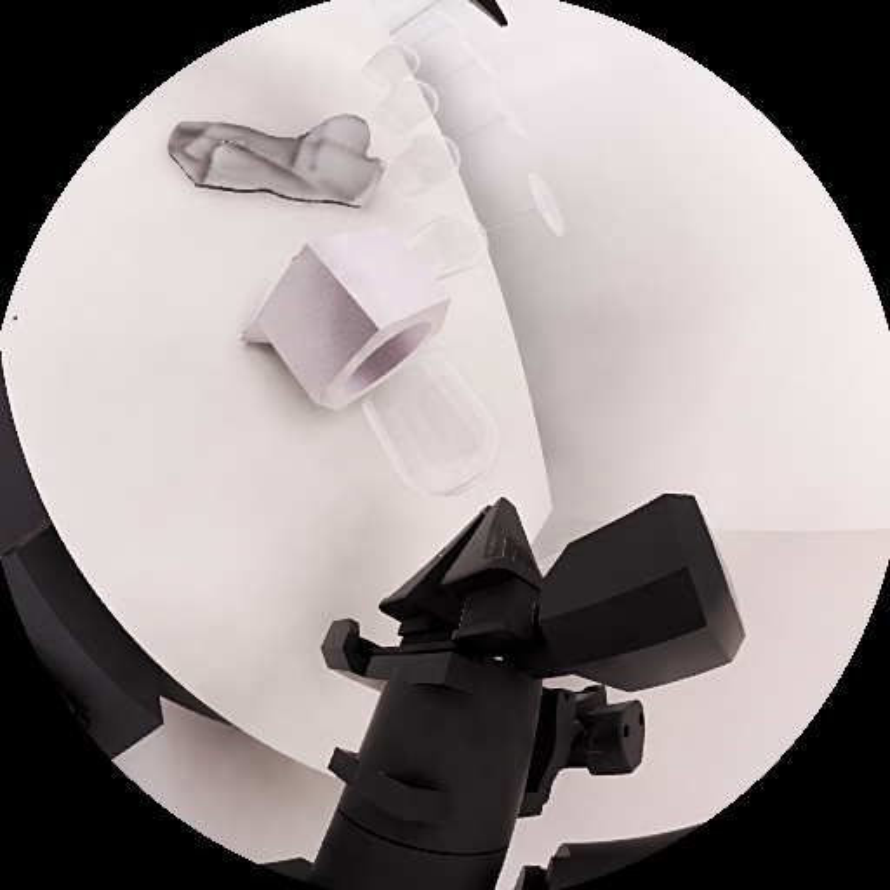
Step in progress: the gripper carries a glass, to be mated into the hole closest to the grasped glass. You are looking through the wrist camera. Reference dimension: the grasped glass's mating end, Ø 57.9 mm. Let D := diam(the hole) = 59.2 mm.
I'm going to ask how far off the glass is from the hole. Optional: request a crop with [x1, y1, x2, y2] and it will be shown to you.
[240, 230, 530, 520]
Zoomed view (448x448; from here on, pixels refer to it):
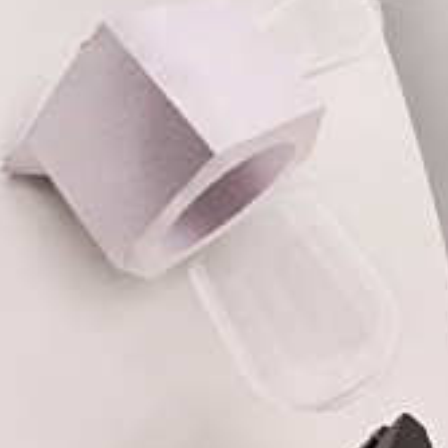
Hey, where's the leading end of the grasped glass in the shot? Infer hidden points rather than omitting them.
(255, 236)
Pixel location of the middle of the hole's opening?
(228, 200)
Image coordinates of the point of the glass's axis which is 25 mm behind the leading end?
(292, 294)
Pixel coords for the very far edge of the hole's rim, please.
(238, 213)
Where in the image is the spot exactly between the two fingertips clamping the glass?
(401, 424)
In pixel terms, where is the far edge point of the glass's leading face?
(268, 255)
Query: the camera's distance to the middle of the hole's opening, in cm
16.9 cm
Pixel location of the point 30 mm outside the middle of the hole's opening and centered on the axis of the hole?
(283, 267)
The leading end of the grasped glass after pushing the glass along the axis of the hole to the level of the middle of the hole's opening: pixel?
(230, 206)
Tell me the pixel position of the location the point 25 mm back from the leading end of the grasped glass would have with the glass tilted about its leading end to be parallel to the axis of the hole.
(299, 291)
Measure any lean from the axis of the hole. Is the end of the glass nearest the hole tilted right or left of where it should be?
right
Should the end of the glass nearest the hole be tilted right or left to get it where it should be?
left
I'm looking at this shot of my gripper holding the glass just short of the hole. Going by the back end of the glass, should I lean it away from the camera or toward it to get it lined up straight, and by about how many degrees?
Away from the camera, 12°
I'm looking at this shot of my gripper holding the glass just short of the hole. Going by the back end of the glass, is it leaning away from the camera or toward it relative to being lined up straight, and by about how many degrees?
Toward the camera, 12°
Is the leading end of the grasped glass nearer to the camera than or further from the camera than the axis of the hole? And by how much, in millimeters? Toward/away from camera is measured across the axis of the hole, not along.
Unclear from this view: somewhere between 4 mm further and 21 mm further. A closer look or another angle would help.
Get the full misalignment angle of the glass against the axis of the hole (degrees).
14
